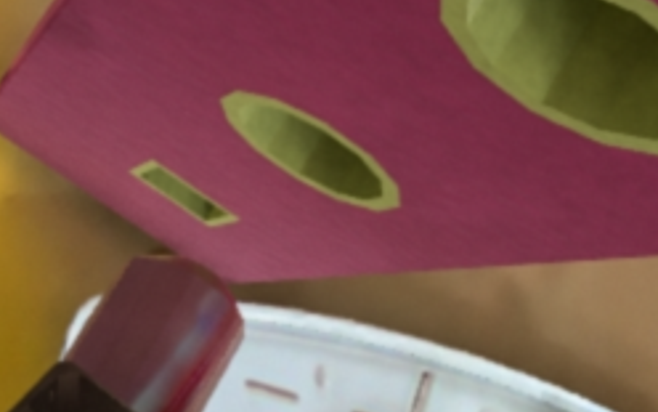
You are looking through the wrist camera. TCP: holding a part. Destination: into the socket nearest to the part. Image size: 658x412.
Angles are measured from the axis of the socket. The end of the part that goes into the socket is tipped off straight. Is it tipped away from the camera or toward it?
away

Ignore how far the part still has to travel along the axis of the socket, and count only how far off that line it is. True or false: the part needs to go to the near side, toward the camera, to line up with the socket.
False

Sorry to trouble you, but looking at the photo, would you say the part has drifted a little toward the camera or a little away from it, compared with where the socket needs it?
toward
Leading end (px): [195, 280]
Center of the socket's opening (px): [309, 153]
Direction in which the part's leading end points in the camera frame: [0.47, -0.80, 0.37]
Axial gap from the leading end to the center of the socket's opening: 27.2 mm
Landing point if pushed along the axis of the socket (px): [288, 127]
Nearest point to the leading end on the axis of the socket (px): [219, 302]
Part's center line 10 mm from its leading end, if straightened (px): [160, 338]
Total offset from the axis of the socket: 7.2 mm
